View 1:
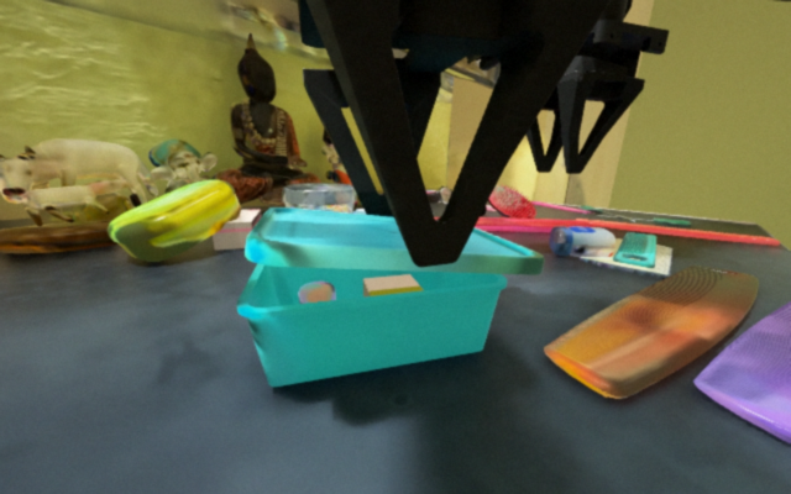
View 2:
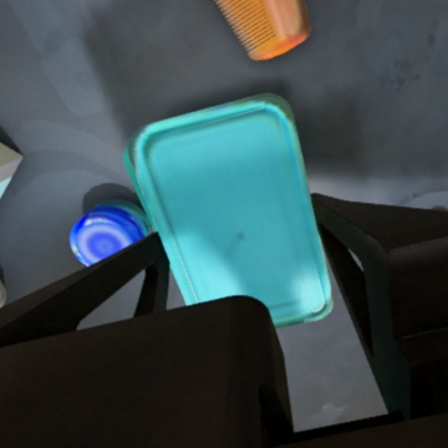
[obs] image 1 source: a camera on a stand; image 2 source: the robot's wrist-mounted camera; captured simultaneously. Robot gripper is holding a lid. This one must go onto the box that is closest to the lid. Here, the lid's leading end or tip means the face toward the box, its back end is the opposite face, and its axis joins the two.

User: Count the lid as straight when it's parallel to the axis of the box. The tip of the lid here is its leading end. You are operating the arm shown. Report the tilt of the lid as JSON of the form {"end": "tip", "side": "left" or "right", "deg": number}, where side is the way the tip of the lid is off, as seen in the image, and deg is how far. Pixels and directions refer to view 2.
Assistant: {"end": "tip", "side": "right", "deg": 2.5}
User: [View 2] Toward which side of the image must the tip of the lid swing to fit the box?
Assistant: Left
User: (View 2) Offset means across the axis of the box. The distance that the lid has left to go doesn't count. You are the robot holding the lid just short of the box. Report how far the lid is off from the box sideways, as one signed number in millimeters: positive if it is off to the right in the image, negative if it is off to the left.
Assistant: +7.9 mm
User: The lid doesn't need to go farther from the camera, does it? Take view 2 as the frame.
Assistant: Yes, it does.
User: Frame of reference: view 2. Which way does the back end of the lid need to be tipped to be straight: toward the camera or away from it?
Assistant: The back end needs to be tipped away from the camera.
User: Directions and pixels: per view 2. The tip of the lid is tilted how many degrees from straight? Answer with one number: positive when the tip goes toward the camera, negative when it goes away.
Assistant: -6.8°
